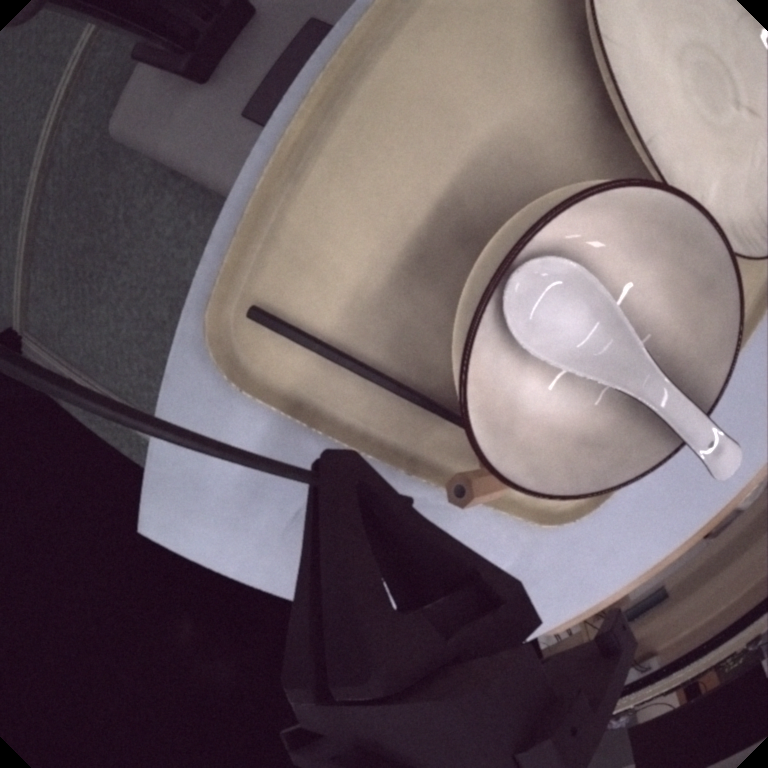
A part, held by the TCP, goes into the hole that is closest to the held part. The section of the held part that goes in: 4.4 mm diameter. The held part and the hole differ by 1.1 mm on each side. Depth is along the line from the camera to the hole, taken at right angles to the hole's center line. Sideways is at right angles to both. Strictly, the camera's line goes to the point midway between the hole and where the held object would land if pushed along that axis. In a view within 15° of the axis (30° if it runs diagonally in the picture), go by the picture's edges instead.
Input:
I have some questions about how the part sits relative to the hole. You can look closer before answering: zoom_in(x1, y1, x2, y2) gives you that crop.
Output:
zoom_in(390, 440, 490, 540)
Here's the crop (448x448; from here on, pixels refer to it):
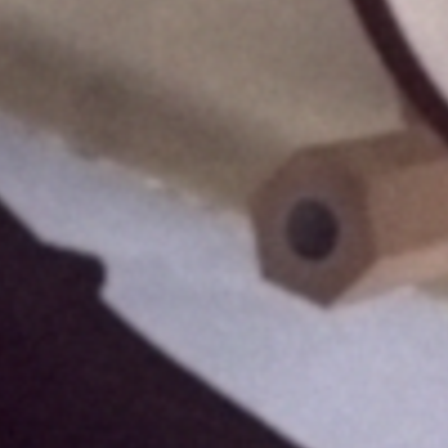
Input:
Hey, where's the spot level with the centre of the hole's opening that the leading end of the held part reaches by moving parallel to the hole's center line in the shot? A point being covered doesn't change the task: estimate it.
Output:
(311, 229)
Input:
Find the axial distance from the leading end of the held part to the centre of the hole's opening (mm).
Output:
33 mm
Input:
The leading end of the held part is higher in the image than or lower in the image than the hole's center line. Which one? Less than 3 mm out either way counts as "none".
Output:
none
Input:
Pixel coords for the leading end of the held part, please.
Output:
(95, 278)
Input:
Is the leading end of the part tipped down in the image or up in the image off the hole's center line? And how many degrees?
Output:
Unclear from this view: somewhere between 8° up and 34° down. I'd look again from closer, or from another side.
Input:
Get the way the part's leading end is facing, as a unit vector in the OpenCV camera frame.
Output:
[0.79, 0.36, 0.50]
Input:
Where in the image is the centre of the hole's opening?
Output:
(311, 230)
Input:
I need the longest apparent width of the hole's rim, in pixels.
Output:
65 px
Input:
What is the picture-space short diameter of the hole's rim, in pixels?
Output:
54 px
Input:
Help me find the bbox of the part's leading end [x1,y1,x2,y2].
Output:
[79, 253, 113, 303]
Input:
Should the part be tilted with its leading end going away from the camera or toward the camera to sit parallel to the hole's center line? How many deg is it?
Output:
Unclear from this view: probably between 31° toward and 11° away. I'd look again from closer, or from another side.
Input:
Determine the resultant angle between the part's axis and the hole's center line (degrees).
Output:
19°
